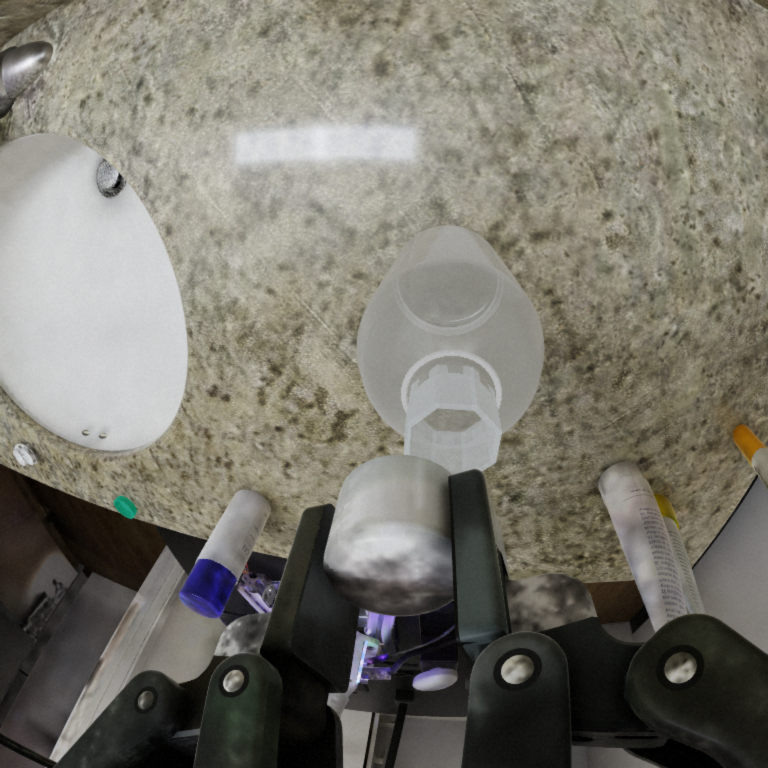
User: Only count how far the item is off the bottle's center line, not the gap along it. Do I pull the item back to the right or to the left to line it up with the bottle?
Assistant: right

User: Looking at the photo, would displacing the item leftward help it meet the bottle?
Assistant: No

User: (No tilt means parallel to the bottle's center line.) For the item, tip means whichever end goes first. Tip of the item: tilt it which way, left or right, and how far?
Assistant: 3° to the right

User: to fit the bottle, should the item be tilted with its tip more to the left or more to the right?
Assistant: right

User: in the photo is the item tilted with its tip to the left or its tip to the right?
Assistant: left

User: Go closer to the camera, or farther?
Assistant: Closer.

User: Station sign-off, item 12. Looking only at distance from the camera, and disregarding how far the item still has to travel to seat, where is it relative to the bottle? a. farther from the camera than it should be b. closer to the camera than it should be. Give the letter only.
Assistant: a

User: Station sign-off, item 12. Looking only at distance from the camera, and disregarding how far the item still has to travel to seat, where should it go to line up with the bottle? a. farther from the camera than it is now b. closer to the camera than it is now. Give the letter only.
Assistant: b

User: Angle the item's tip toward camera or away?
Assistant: toward

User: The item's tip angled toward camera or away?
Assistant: away

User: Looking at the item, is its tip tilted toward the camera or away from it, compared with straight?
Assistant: away
